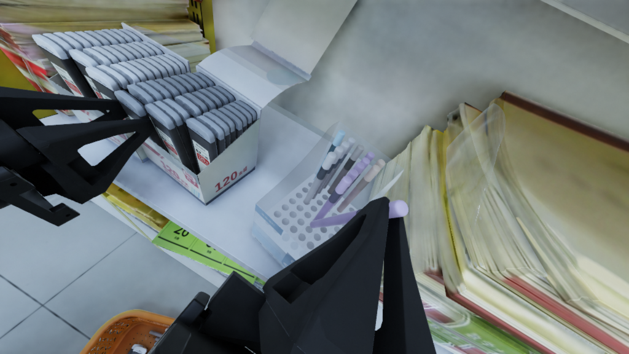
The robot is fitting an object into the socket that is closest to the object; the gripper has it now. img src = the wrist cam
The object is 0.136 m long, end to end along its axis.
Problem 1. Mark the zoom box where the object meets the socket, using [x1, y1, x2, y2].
[280, 180, 380, 280]
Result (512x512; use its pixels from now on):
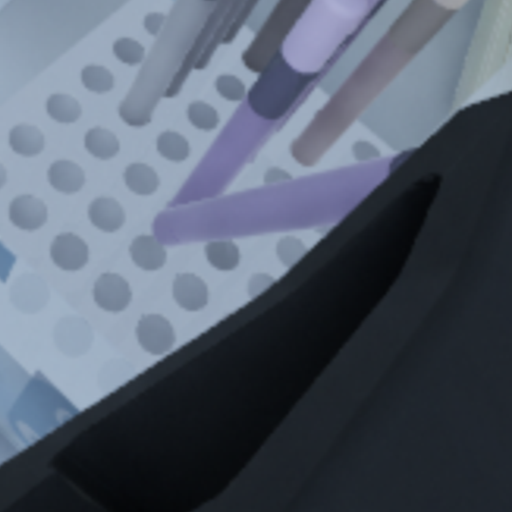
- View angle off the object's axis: 20 deg
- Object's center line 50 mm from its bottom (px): (261, 210)
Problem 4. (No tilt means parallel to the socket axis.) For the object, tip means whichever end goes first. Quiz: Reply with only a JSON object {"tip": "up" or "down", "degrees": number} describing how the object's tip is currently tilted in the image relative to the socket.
{"tip": "up", "degrees": 19}
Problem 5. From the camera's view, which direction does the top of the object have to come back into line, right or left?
Left
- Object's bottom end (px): (167, 228)
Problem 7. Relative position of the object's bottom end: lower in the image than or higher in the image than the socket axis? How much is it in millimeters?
Lower, 0.3 mm
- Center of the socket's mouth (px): (148, 251)
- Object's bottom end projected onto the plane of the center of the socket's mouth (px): (149, 252)
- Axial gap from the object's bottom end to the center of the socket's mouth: 14.8 mm
